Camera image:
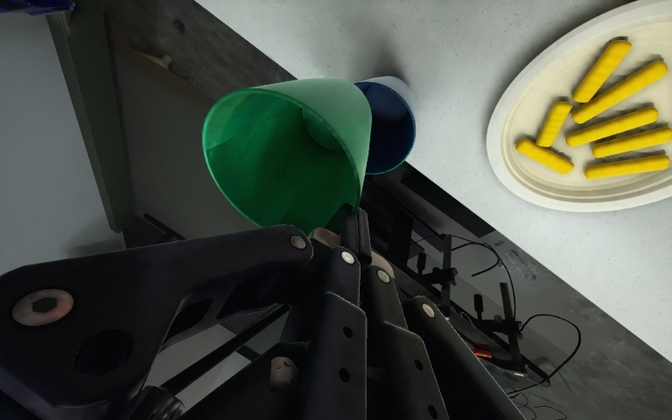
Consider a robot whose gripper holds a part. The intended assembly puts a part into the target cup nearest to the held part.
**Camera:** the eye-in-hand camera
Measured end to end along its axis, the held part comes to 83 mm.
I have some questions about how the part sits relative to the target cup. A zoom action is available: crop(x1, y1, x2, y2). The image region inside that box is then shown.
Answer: crop(240, 0, 480, 240)
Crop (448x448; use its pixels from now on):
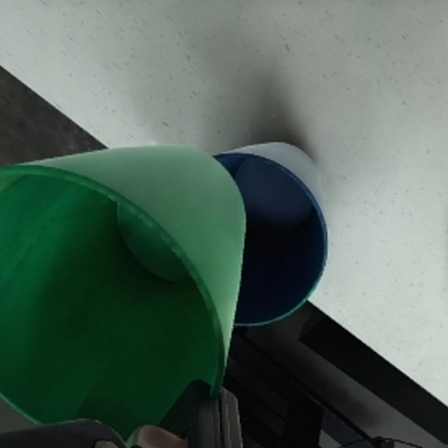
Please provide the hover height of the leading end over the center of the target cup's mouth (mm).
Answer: 33
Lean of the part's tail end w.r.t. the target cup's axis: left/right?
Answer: right
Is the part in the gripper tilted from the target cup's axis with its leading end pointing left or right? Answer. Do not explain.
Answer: left
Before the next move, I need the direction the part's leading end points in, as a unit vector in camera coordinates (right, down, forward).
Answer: [0.32, -0.61, 0.72]
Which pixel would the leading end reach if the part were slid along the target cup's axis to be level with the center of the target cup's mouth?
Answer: (206, 191)
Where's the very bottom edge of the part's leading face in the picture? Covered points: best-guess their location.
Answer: (178, 282)
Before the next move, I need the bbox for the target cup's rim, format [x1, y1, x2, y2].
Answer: [157, 157, 324, 323]
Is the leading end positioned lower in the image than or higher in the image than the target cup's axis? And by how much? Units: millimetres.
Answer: 23 mm higher
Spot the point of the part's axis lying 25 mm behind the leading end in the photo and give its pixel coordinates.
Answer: (154, 245)
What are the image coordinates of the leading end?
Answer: (178, 219)
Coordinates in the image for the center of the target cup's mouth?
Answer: (236, 249)
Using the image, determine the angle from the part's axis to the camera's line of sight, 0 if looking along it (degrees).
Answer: 28
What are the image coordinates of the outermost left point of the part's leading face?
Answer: (115, 211)
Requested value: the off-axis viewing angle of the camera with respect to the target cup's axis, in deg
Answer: 27
